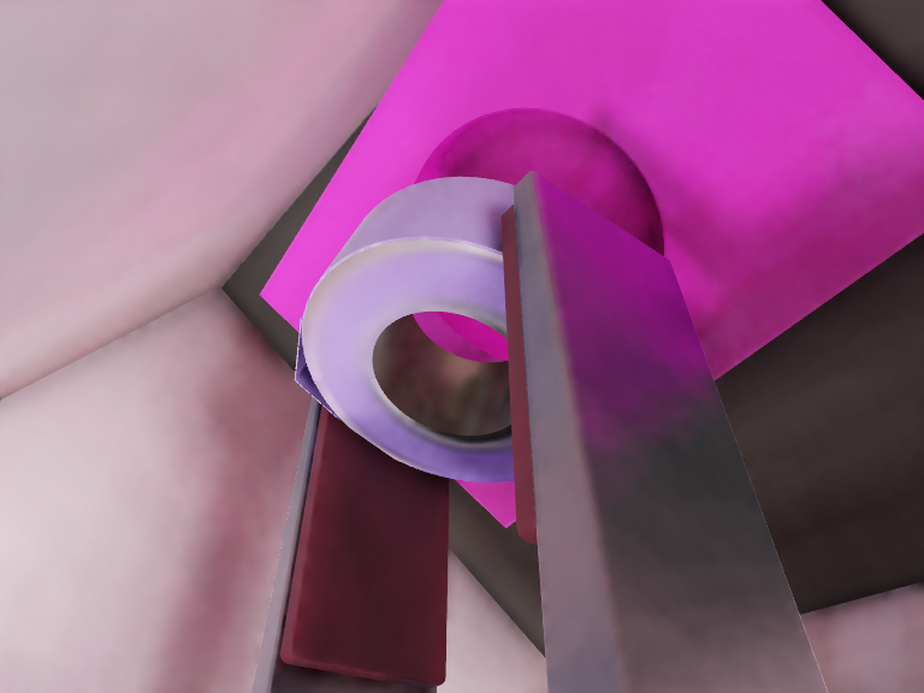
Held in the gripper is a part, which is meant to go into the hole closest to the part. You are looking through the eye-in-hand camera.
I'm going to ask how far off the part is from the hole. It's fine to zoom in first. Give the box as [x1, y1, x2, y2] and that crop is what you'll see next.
[200, 0, 760, 560]
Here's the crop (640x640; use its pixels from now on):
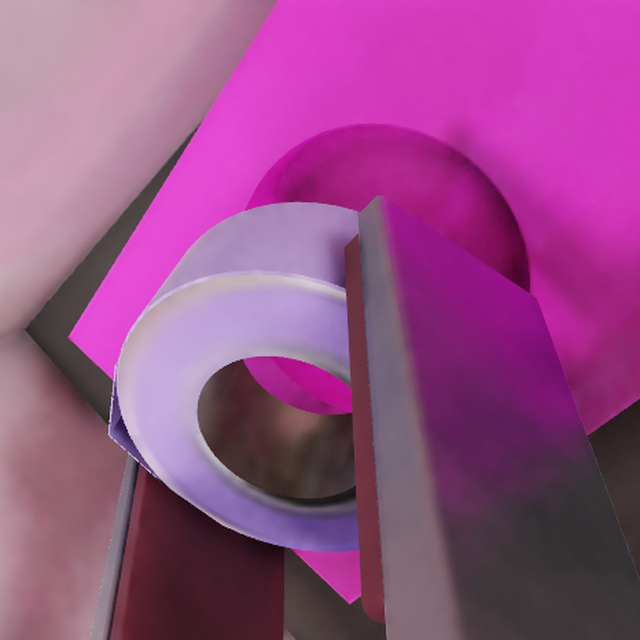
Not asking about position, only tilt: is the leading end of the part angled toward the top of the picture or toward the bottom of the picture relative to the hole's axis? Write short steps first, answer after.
Leading end at [306, 351]
10 mm back along its center line: [288, 396]
If it were straight, that would be at [276, 381]
The difference has a component of 14.3 px toward the bottom of the picture
At about 6.96 px/mm, that's 14.3 / 6.96 = 2.1 mm
Its tail end leans asin(2.1 / 10) = 12° that way, so its leading end points toward the top of the picture
Answer: Up
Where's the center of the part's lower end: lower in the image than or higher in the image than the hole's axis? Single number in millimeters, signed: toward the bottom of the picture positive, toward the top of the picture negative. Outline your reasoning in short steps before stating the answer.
Leading end at [306, 351], hole at [362, 284]
Gap along the axis ≈ 21.3 mm
Pushed straight in, it lands at [356, 301]
Its miss has a component of 18.1 px toward the bottom of the picture
Scale that way ≈ 5.94 px/mm
Offset = 18.1 / 5.94 = 3.0 mm
Answer: 3.0
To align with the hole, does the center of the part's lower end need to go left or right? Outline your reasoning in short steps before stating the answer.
Leading end at [306, 351], hole at [362, 284]
Gap along the axis ≈ 21.3 mm
Pushed straight in, it lands at [356, 301]
Its miss has a component of 5.2 px left
Scale that way ≈ 5.98 px/mm
Offset = 5.2 / 5.98 = 0.9 mm
Answer: Right
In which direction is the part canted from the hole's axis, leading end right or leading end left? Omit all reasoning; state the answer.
Left
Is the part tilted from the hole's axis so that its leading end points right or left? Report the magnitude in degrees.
Left, 8°
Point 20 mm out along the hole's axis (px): [316, 329]
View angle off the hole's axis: 26°
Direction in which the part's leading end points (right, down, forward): [0.24, -0.62, 0.75]
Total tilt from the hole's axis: 15°
